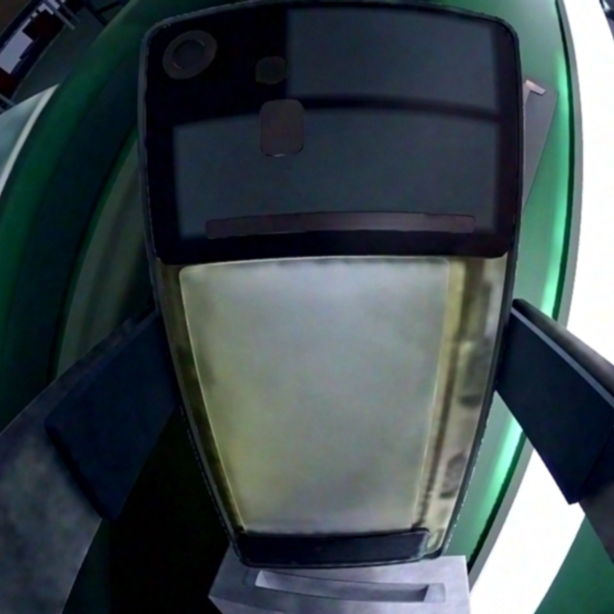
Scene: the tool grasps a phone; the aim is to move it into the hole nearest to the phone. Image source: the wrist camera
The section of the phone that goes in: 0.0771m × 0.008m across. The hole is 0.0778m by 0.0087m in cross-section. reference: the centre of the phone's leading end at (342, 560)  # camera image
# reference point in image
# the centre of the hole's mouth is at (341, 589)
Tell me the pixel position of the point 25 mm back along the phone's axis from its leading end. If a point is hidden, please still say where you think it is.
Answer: (341, 524)
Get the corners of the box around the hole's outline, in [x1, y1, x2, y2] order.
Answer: [254, 570, 431, 601]
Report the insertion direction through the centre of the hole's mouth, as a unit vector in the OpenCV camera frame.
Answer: [0.05, 0.90, 0.42]
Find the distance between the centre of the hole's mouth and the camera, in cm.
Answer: 16.2 cm
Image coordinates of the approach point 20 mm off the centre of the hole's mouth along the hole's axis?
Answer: (339, 569)
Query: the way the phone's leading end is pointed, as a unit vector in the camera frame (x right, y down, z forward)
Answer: [0.01, 0.90, 0.43]
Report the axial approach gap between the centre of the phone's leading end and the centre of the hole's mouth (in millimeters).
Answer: 26.7
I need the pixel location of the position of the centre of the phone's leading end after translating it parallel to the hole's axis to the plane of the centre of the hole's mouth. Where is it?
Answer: (345, 588)
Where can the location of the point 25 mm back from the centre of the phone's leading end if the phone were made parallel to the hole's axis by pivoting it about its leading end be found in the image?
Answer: (338, 524)
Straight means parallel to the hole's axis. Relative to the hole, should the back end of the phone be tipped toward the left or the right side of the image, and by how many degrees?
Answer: Toward the left side, 2 degrees
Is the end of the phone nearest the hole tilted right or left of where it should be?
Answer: left
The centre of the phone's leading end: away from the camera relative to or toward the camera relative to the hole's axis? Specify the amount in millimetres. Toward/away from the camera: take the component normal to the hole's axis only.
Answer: 0.3 mm away
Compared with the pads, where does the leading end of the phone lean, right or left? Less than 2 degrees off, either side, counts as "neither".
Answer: neither
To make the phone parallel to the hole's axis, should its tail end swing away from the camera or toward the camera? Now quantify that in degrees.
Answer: 1 degree away
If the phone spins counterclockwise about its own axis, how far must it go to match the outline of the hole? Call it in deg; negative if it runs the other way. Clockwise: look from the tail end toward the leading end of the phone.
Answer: -10
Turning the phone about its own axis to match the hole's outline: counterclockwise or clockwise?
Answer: clockwise
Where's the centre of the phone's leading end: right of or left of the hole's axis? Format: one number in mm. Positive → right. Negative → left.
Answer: 1.8
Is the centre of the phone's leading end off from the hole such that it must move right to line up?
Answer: no
